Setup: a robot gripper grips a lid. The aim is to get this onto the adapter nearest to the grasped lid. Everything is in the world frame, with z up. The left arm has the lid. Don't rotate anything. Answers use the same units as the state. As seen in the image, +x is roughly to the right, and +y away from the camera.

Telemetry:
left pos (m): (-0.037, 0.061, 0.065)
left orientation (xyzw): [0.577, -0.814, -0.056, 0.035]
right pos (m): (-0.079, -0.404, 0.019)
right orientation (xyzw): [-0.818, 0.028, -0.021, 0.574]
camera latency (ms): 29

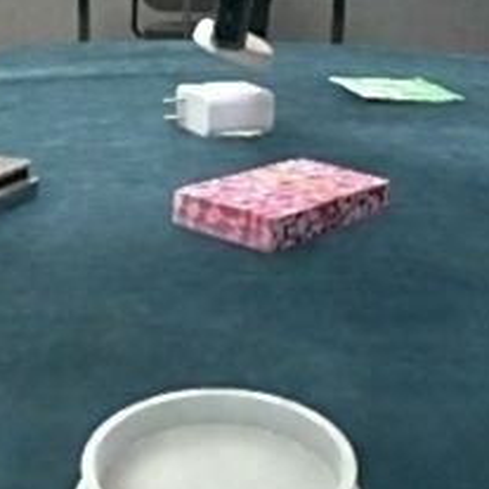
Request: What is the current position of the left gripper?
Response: (-0.037, 0.061, 0.065)
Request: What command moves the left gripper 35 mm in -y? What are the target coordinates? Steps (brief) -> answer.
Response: Now at (-0.037, 0.061, 0.065)
Move by (0.000, -0.035, 0.000)
x: -0.037 + 0.000 = -0.037
y: 0.061 - 0.035 = 0.026
z: 0.065 + 0.000 = 0.065
Answer: (-0.037, 0.026, 0.065)
